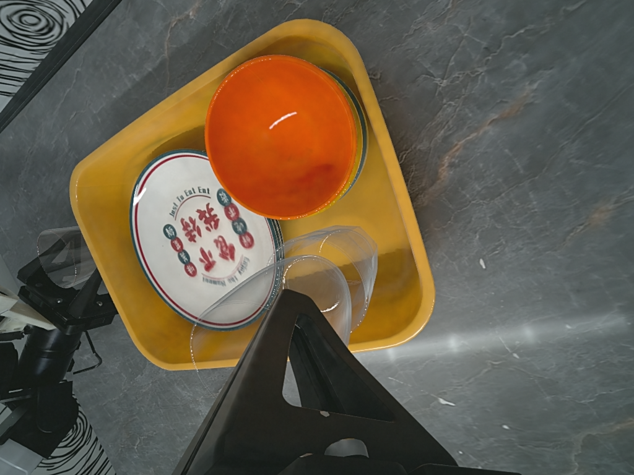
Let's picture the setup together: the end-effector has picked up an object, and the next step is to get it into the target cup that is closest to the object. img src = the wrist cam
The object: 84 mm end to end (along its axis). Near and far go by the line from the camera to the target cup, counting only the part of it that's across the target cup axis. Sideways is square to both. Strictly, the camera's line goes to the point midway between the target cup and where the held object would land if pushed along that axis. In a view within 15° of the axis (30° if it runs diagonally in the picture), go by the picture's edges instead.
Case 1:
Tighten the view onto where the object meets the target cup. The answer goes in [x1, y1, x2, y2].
[230, 130, 480, 380]
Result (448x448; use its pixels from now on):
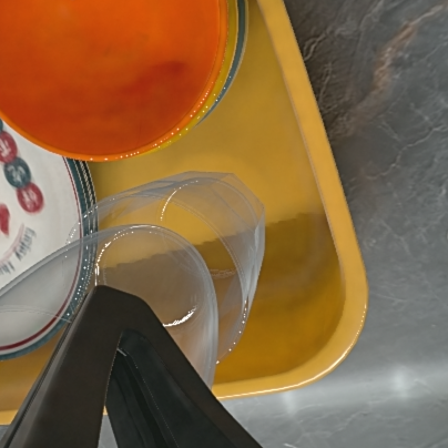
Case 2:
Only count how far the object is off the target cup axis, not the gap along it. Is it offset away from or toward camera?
Toward
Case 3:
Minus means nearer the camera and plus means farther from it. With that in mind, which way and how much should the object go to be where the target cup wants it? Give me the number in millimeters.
+12 mm
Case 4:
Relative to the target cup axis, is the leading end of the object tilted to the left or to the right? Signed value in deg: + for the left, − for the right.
6
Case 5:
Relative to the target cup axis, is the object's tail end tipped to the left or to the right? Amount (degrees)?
Right, 6 deg
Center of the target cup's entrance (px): (148, 289)
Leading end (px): (152, 279)
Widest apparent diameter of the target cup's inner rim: 192 px
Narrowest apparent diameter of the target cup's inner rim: 159 px
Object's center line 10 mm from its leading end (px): (143, 292)
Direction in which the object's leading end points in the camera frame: [0.31, -0.34, 0.89]
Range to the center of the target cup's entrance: 23.8 cm
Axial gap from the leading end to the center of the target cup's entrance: 11 mm
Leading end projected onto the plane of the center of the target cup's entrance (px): (162, 268)
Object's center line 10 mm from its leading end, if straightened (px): (141, 289)
